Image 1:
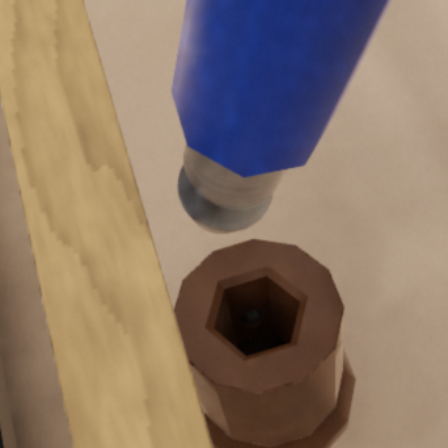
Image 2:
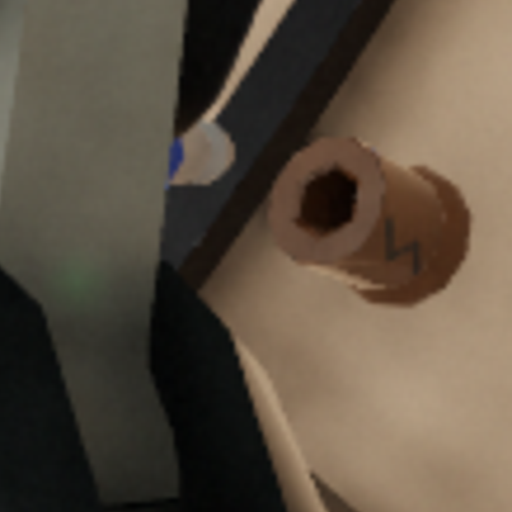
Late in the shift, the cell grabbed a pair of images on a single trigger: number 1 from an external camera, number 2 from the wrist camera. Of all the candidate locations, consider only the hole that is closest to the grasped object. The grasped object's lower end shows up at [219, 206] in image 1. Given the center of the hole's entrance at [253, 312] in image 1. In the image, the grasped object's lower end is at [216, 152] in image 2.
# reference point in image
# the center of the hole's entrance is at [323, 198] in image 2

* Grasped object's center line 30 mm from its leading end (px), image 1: [262, 73]
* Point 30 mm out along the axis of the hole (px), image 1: [246, 214]
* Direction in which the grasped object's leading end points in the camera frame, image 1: [-0.08, 0.35, 0.93]
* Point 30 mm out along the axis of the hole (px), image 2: [249, 164]
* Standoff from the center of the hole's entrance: 36.0 mm
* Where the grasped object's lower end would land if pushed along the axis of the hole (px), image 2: [306, 195]
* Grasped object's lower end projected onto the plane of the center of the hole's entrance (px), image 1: [232, 326]
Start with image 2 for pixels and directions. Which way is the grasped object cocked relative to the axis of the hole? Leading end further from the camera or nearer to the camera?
Further
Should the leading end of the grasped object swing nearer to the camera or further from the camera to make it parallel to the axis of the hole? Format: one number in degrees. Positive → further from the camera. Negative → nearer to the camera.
-7.6
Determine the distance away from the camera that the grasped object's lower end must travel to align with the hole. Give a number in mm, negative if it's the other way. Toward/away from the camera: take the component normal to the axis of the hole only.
-4.1
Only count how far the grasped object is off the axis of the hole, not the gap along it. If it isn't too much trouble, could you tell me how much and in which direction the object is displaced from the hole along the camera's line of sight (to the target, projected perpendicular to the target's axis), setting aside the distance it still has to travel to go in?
4.1 mm away from the camera
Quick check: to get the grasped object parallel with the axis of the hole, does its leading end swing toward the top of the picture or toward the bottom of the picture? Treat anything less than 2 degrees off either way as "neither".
Down
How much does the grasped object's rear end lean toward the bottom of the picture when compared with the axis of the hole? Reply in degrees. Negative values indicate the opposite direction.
+12.0
